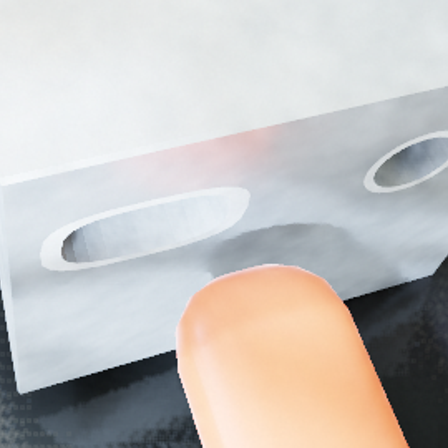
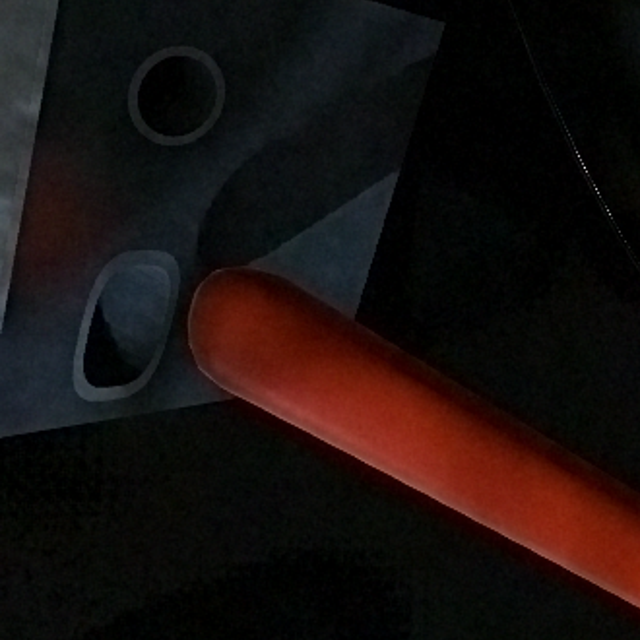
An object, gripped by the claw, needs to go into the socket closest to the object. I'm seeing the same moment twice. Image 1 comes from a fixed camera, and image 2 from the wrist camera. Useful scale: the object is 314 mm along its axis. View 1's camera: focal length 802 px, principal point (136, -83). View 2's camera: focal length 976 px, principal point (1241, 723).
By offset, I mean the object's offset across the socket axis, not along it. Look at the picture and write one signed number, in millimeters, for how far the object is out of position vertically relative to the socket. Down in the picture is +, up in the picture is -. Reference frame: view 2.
-7.1 mm
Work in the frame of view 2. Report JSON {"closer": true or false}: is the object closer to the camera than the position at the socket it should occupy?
{"closer": true}
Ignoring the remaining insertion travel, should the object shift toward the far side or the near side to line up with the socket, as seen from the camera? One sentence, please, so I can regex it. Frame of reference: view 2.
It should shift toward the far side.
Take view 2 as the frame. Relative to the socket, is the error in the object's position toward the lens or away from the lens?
Toward the lens
